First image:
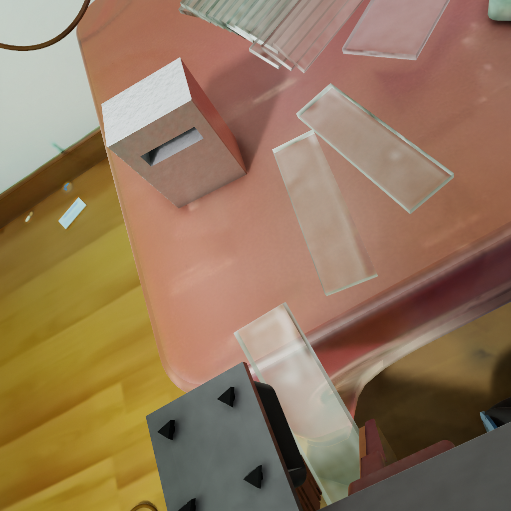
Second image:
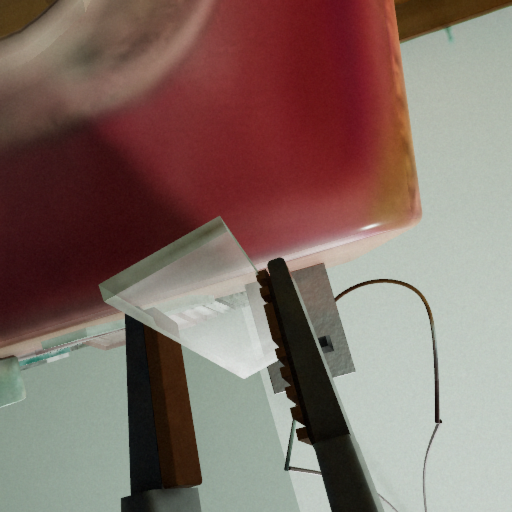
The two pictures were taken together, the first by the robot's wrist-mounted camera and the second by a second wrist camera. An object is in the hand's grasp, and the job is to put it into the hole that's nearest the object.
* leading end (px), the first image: [259, 317]
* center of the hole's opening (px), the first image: [172, 147]
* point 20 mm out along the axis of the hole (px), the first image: [178, 177]
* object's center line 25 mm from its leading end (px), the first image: [290, 372]
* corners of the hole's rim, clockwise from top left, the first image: [140, 156], [194, 126], [203, 138], [151, 166]
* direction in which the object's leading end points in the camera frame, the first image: [-0.50, -0.85, 0.16]
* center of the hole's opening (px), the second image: [304, 350]
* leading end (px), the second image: [273, 356]
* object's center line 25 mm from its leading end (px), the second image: [255, 341]
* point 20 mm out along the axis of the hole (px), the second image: [307, 355]
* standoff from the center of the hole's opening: 9.60 cm
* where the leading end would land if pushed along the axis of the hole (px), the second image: [272, 333]
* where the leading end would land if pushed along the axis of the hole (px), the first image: [210, 149]

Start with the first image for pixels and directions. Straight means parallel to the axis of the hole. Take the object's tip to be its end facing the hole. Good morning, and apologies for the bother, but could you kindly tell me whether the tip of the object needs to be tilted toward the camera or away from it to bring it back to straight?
Away

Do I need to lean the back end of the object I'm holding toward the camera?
Yes.

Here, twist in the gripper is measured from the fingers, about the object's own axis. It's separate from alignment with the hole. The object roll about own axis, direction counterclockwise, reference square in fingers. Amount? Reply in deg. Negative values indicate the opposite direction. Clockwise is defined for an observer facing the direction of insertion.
11.7

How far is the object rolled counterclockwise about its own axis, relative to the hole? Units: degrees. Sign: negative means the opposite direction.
12.9

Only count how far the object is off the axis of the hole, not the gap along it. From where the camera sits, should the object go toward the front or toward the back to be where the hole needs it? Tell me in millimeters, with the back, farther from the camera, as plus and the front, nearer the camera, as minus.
-7.7 mm

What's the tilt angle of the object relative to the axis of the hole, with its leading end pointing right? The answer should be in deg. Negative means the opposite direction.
-14.7

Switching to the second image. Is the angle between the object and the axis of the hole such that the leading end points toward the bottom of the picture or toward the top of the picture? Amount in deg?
18.2° down

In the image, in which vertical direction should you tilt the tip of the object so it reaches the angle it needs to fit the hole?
Up
